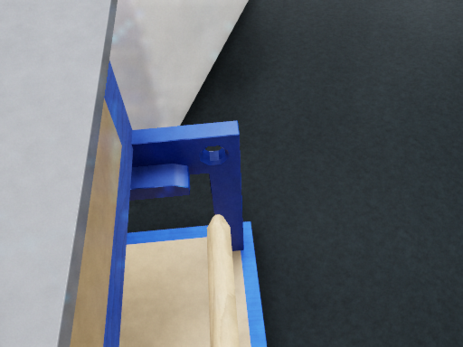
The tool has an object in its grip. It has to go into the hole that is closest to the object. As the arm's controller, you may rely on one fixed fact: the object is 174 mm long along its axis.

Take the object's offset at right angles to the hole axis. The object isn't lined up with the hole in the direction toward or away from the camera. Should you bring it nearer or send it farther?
Farther
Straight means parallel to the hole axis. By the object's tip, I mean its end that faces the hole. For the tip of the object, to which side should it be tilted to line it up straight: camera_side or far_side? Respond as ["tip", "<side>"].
["tip", "camera_side"]
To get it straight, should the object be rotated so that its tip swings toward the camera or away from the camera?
Toward the camera
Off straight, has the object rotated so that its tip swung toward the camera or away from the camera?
Away from the camera
